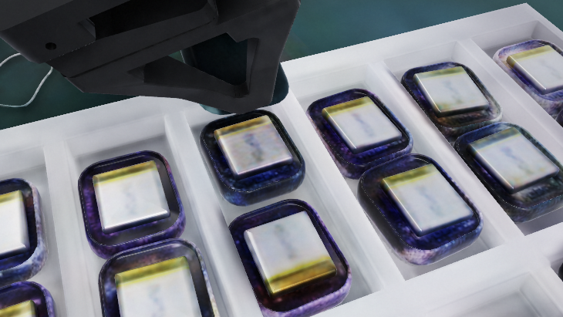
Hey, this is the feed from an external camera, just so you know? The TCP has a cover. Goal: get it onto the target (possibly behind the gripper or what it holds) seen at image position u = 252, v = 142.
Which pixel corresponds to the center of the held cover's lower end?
[233, 65]
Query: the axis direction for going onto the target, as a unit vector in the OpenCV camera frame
[-0.01, 0.67, 0.74]
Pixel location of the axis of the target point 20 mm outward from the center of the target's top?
[251, 108]
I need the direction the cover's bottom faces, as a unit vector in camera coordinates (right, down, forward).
[-0.12, 0.50, 0.86]
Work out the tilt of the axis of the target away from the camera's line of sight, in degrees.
44 degrees
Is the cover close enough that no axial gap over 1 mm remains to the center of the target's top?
no
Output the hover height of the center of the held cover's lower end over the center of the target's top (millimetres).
32.2 mm
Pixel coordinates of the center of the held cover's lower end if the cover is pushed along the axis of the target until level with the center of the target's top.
[236, 121]
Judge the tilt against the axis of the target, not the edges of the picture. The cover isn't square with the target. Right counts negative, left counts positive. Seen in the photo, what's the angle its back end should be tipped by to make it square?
6°
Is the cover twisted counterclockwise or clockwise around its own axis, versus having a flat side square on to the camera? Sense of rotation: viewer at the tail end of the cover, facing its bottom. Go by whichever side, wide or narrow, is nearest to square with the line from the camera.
counterclockwise
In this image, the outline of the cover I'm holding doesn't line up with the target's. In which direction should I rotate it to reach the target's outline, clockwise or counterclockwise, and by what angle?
Counterclockwise, 3°.
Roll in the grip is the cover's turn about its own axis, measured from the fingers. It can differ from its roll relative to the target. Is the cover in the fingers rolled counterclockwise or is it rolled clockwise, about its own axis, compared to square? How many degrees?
counterclockwise, 7 degrees
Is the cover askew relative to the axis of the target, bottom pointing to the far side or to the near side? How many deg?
far side, 12 degrees
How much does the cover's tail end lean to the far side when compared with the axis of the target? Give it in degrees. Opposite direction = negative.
-12
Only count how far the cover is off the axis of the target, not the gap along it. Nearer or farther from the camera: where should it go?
nearer
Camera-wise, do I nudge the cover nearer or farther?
nearer
